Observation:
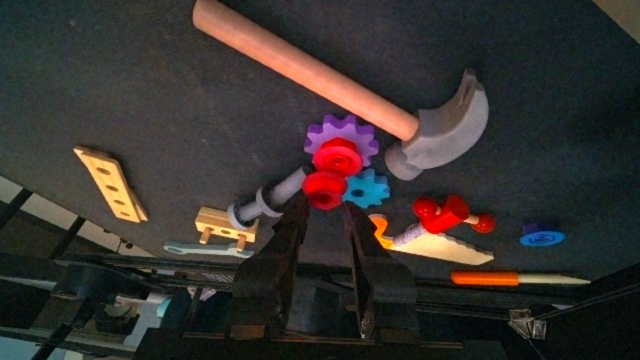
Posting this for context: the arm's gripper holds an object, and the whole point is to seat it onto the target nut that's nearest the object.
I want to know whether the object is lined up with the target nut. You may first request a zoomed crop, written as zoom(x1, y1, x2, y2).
zoom(260, 120, 390, 250)
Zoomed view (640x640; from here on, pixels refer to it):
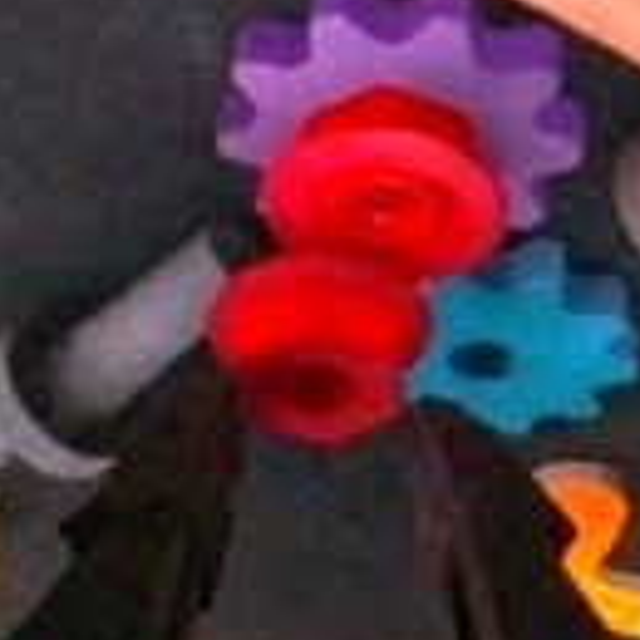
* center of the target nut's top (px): (383, 216)
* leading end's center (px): (319, 324)
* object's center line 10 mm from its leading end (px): (319, 376)
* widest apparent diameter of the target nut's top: 249 px
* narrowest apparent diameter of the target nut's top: 155 px
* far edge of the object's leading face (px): (314, 390)
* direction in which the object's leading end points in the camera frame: [0.02, -0.76, 0.65]
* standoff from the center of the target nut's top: 5 mm
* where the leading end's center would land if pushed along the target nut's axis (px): (323, 300)
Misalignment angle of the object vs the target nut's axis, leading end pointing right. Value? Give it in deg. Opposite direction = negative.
-6
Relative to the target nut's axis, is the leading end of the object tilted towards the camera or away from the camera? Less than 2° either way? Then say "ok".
away
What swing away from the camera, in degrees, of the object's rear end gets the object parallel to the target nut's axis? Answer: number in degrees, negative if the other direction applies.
+6
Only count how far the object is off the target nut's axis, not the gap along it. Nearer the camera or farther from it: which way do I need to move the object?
Nearer the camera.
